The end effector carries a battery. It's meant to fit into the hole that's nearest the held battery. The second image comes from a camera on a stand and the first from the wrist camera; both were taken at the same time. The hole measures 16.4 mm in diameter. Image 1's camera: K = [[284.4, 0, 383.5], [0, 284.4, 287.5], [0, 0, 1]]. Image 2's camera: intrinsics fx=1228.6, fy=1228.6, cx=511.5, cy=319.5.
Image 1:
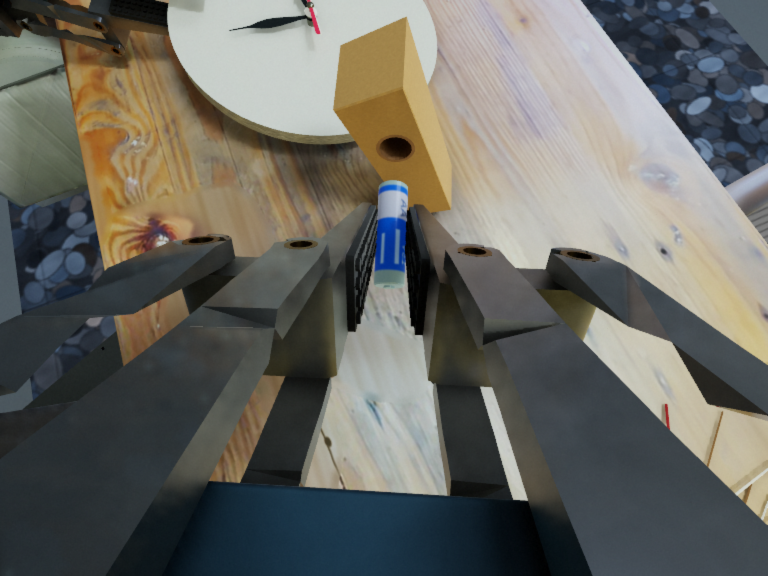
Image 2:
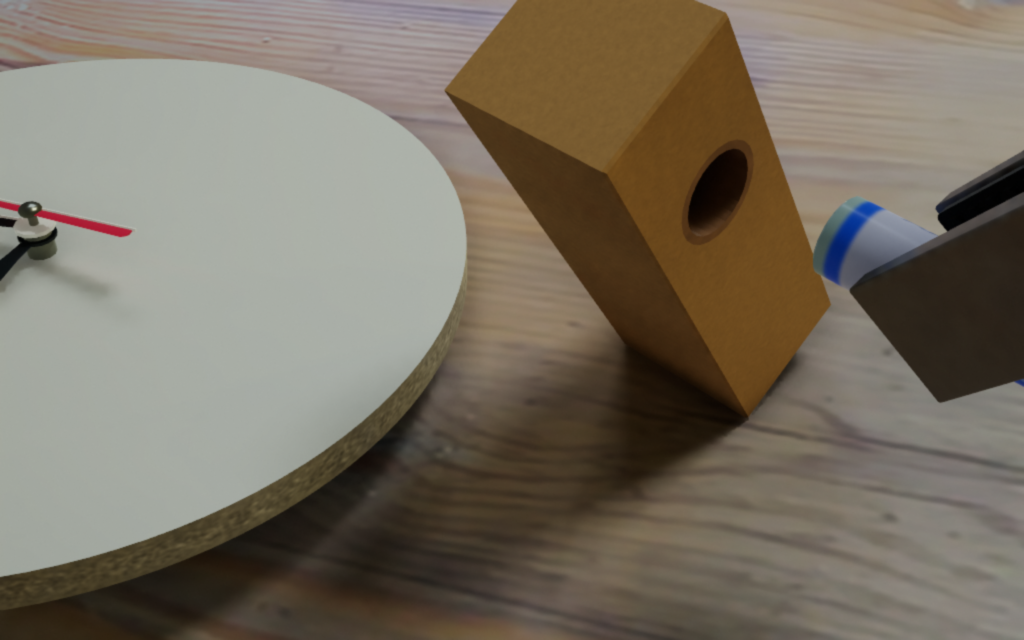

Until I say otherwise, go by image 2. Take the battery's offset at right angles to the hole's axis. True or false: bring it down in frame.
True
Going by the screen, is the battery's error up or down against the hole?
The error is up on the screen.
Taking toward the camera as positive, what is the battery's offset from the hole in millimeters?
2.5 mm
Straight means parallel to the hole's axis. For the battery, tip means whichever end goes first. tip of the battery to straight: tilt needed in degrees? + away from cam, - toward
+3°
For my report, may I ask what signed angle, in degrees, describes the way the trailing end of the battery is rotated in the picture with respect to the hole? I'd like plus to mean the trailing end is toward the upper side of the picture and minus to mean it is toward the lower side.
-2°
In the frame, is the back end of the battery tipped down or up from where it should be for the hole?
down
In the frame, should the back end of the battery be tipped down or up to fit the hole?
up
